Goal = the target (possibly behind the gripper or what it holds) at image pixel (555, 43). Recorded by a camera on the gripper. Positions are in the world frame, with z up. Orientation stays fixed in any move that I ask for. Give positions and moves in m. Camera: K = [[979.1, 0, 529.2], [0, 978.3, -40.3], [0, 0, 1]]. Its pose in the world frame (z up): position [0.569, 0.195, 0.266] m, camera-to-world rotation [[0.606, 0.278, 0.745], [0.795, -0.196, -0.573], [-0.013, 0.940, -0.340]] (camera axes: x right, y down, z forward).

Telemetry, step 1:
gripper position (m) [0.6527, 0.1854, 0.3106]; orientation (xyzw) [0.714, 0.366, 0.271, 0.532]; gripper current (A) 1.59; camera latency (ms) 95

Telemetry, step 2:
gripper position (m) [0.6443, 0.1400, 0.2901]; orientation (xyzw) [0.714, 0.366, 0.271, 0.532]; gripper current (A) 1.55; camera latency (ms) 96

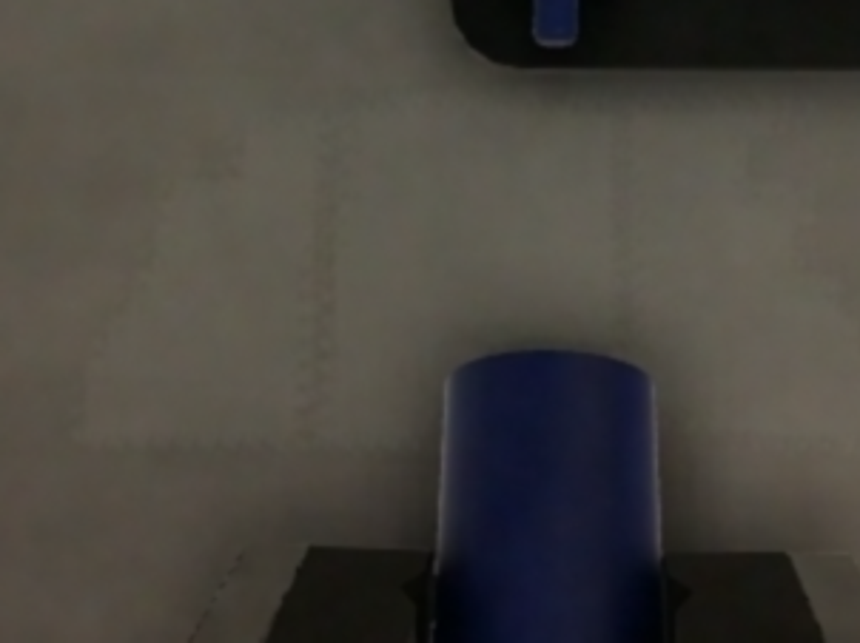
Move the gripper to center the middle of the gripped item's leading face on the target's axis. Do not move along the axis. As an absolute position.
[0.6445, 0.1403, 0.2901]
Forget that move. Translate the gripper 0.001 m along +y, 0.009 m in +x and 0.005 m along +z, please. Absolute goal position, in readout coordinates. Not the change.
[0.6533, 0.1410, 0.2951]
